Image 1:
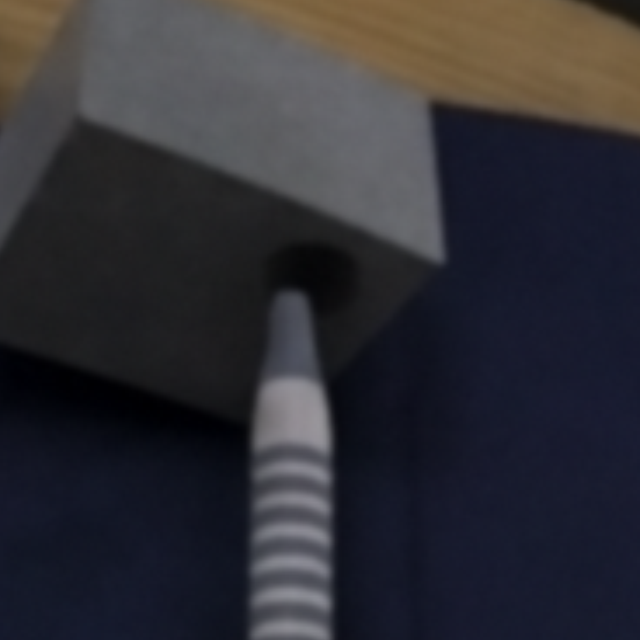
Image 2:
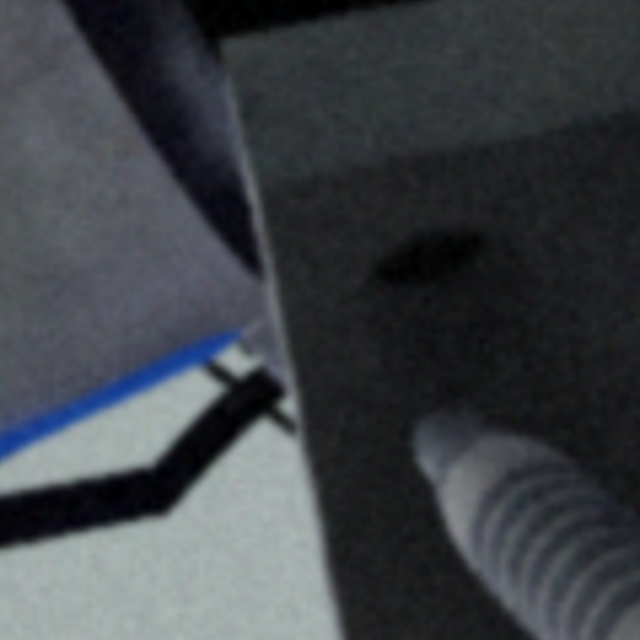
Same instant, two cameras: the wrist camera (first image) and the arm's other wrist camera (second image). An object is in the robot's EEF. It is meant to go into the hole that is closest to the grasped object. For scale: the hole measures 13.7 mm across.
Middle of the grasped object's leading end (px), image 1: [290, 295]
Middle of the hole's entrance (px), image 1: [311, 280]
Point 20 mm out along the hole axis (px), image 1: [312, 392]
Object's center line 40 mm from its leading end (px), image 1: [291, 583]
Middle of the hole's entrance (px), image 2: [455, 325]
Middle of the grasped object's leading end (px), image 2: [441, 436]
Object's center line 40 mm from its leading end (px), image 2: [619, 609]
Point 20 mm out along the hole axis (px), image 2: [494, 434]
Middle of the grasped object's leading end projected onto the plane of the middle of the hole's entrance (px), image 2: [427, 395]
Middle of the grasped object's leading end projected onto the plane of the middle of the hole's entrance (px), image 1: [290, 254]
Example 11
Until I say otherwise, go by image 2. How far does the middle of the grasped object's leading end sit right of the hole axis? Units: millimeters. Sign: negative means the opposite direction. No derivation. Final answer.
-3.3
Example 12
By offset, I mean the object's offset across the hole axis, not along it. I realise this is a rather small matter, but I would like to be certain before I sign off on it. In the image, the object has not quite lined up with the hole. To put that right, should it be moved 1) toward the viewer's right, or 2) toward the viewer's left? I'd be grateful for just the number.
1
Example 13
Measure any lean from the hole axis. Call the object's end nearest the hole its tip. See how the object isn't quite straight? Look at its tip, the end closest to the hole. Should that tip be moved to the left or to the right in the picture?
Right
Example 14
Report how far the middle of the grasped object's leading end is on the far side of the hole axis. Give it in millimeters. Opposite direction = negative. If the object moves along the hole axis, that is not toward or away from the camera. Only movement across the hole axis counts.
+4.2
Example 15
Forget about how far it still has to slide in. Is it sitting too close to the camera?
No
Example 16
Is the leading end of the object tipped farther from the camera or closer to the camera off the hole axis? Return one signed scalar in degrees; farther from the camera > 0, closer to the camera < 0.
+4.4
